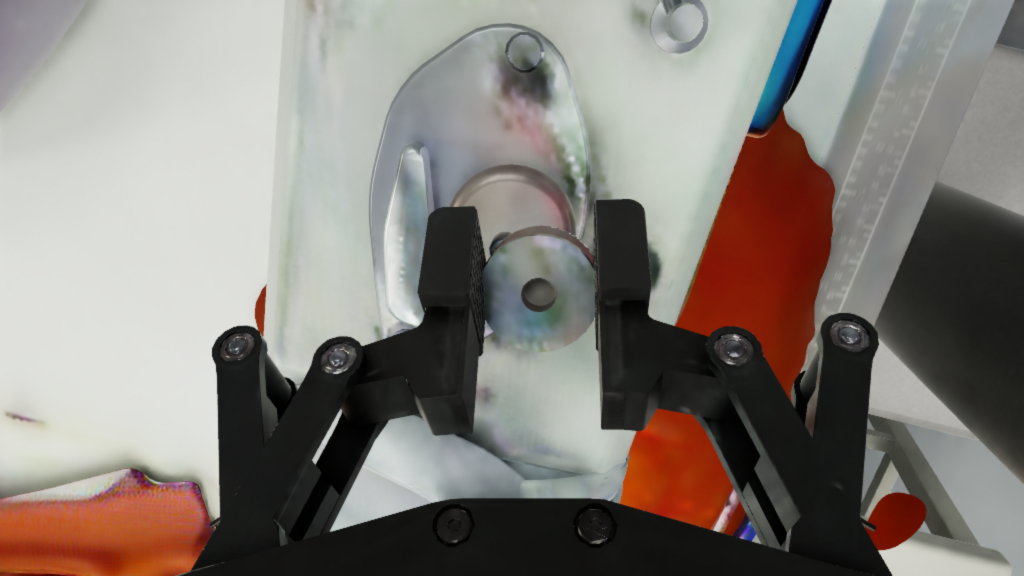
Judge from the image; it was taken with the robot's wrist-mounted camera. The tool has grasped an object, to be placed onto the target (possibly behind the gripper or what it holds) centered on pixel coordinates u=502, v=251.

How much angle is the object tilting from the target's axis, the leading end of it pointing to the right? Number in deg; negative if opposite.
1.1
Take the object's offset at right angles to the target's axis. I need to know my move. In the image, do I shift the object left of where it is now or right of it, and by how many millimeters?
Left of it, 8.5 mm
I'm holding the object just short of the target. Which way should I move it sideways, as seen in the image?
Left.
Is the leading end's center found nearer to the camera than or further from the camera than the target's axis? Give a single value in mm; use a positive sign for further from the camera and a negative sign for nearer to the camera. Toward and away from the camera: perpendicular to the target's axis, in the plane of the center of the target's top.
1.5
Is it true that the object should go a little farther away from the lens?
No
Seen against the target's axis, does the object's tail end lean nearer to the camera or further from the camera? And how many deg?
3.6 degrees nearer
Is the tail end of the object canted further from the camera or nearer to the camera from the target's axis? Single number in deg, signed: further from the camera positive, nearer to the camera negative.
-3.6
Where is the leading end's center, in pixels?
(541, 282)
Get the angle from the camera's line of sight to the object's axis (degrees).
15.9
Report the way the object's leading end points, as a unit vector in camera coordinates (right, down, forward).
[0.09, -0.28, 0.96]
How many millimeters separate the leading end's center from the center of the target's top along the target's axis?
8.2 mm
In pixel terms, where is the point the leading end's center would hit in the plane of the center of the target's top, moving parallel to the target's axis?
(543, 268)
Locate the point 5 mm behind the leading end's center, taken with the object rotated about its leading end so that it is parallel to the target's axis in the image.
(540, 292)
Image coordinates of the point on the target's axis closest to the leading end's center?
(498, 264)
